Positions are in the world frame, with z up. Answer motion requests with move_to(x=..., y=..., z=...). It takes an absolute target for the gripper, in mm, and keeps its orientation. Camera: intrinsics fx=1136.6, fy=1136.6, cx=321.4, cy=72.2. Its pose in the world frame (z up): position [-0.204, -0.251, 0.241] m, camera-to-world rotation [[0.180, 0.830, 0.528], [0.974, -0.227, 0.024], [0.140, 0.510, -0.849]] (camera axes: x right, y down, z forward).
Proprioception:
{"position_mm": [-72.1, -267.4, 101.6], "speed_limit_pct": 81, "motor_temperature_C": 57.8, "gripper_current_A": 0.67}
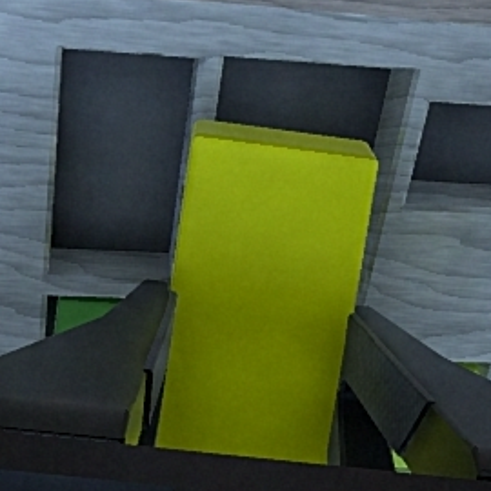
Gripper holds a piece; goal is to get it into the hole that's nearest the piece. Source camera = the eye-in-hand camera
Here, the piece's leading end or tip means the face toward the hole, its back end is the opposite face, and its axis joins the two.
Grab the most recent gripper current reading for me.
0.67 A
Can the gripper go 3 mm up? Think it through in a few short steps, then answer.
Now at [-72.1, -267.4, 101.6]
Move by [0.0, 0.0, 3.0]
x: -72.1 + 0.0 = -72.1
y: -267.4 + 0.0 = -267.4
z: 101.6 + 3.0 = 104.6
Answer: move_to(x=-72.1, y=-267.4, z=104.6)
